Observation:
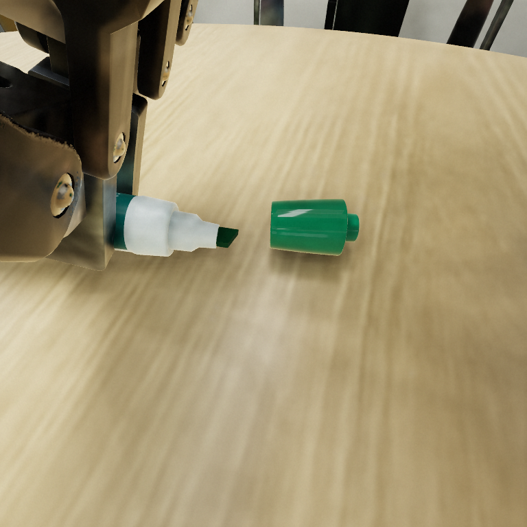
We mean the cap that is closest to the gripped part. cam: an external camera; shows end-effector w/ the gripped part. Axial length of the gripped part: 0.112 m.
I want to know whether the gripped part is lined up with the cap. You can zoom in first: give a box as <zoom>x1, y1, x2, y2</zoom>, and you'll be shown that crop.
<zoom>140, 150, 320, 330</zoom>
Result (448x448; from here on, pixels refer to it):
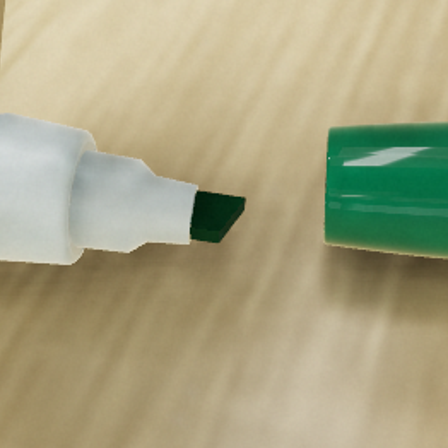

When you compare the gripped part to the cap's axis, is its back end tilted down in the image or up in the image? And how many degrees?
up, 6°

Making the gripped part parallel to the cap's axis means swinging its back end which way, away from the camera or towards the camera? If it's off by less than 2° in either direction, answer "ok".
away

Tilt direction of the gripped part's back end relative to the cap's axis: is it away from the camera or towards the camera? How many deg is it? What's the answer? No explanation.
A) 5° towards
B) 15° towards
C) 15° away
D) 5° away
A

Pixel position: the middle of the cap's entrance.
[325, 186]

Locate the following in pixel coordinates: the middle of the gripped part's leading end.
[243, 214]

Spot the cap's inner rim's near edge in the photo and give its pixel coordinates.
[325, 184]

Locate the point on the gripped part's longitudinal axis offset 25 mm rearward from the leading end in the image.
[34, 184]

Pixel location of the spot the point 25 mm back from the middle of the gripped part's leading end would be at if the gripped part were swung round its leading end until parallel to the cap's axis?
[40, 207]

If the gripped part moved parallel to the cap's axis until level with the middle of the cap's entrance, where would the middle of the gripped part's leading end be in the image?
[324, 217]
